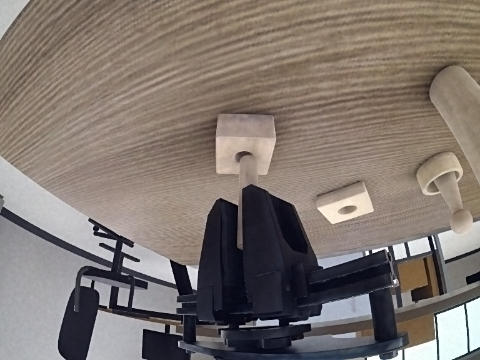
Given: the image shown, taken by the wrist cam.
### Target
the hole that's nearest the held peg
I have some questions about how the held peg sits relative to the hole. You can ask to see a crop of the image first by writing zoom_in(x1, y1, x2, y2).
zoom_in(200, 130, 300, 230)
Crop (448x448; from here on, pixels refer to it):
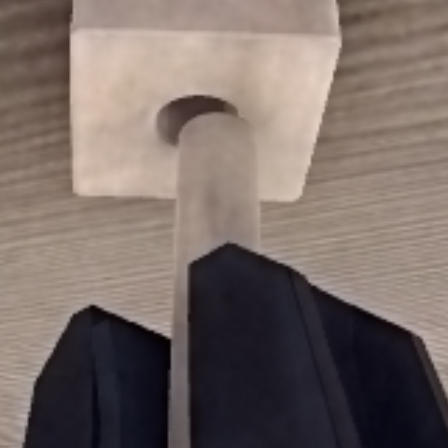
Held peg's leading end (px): (217, 135)
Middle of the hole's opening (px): (198, 125)
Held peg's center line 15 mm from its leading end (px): (217, 242)
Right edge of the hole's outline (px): (241, 125)
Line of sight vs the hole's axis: 52 deg
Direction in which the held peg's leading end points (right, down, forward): [0.03, -0.79, 0.61]
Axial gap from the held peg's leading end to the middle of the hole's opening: 1.6 mm
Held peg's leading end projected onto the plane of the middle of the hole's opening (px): (217, 124)
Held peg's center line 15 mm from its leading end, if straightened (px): (219, 248)

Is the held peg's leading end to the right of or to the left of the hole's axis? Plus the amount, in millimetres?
Right, 2.1 mm

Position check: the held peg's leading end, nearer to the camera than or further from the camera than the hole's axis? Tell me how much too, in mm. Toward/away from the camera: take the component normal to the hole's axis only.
Nearer, 0.1 mm
